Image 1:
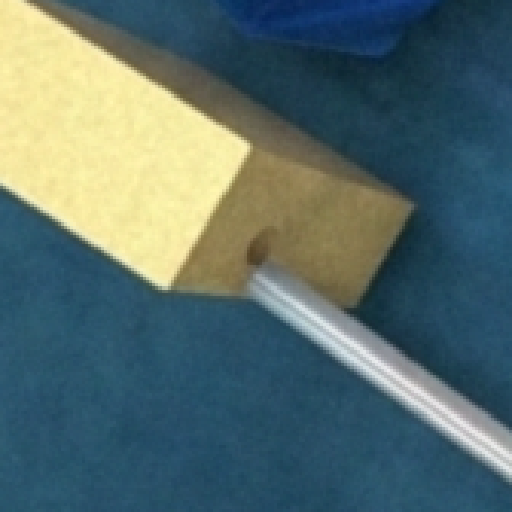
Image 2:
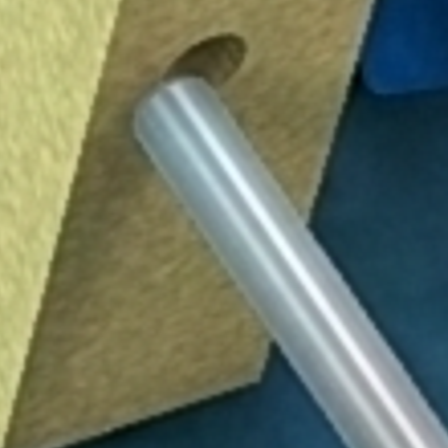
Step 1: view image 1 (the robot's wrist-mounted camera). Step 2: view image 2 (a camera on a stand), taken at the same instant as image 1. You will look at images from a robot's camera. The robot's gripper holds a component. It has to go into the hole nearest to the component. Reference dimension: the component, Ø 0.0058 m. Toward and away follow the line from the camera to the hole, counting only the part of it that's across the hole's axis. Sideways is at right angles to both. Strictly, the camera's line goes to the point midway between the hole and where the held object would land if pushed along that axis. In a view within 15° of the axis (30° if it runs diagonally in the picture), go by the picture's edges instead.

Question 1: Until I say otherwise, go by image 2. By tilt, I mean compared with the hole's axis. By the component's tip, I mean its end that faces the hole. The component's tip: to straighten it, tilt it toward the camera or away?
Toward, by 4°.

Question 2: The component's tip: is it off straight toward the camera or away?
Away, by 4°.

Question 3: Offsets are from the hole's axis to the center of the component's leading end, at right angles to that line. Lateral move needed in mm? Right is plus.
3 mm

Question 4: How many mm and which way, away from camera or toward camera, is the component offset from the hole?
2 mm toward the camera.
